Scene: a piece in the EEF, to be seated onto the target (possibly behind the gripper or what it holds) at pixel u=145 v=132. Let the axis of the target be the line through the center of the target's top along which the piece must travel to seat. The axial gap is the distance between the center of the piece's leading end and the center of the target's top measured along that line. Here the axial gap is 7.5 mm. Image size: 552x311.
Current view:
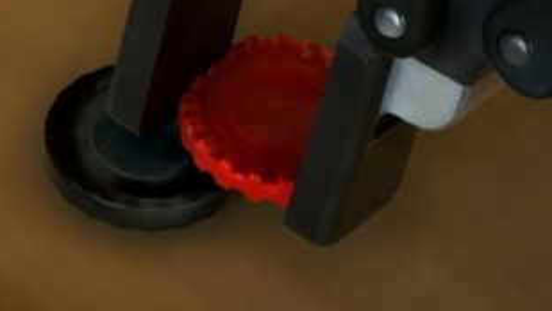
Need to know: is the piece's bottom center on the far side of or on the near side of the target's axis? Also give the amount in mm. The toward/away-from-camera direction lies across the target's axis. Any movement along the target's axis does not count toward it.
Near side, 2 mm

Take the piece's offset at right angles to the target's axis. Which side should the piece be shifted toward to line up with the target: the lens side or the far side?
the far side
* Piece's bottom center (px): (281, 130)
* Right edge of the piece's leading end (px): (384, 147)
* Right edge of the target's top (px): (247, 148)
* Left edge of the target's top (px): (44, 117)
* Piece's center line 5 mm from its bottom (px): (285, 108)
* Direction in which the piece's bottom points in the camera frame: [-0.07, 0.72, 0.69]
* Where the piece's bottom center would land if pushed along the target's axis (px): (275, 163)
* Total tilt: 1°
